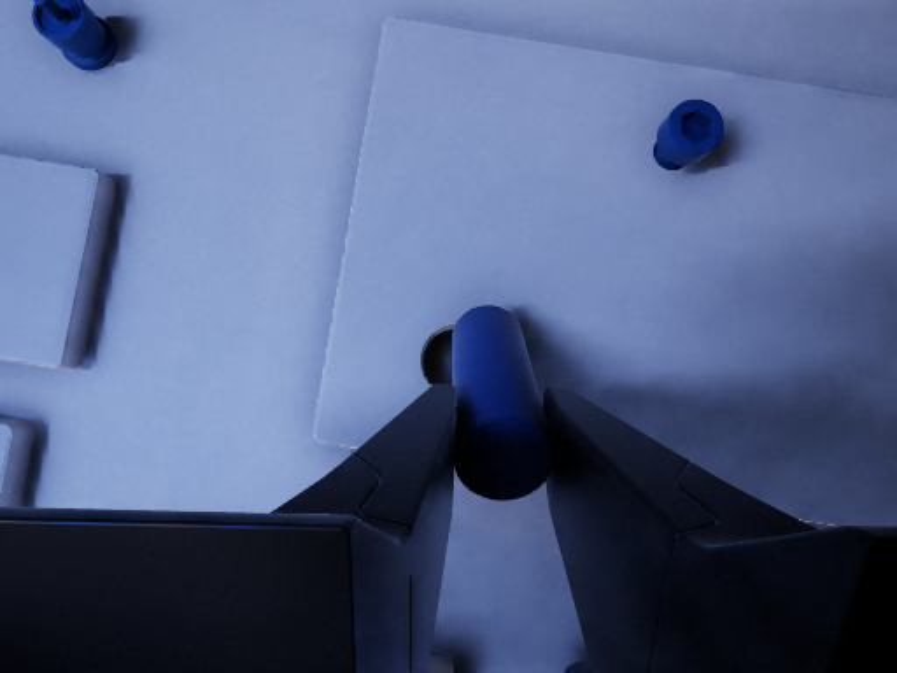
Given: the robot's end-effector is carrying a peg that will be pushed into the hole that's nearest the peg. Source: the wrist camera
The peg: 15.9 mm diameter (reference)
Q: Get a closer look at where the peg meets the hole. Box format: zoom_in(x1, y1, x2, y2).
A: zoom_in(260, 90, 710, 540)
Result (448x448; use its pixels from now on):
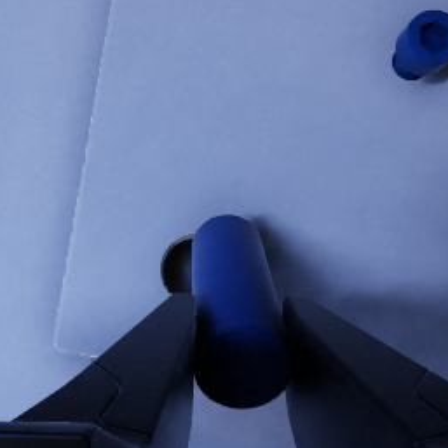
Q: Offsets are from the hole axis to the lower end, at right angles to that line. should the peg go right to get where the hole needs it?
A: no
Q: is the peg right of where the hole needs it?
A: yes
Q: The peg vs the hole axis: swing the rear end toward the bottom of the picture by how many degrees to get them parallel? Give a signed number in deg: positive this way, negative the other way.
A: -27
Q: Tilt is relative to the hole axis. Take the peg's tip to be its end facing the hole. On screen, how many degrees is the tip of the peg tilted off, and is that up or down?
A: 27°, up
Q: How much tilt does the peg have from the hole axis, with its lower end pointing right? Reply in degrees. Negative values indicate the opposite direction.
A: 1
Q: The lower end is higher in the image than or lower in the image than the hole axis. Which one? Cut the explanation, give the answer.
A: higher
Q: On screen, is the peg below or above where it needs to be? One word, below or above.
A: above
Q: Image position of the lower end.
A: (226, 246)
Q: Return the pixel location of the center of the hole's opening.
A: (196, 269)
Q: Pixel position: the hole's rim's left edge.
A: (160, 269)
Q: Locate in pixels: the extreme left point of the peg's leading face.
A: (191, 246)
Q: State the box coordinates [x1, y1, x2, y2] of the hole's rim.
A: [161, 234, 231, 304]
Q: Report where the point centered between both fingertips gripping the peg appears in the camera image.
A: (230, 323)
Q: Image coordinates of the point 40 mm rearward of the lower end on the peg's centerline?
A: (239, 339)
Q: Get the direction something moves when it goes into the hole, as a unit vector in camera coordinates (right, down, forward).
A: [-0.01, 0.06, 1.00]
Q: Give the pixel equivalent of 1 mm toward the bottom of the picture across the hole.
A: 4.2
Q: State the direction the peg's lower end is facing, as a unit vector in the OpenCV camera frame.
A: [0.00, -0.40, 0.92]
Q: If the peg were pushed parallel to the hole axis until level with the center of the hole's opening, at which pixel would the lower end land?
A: (224, 248)
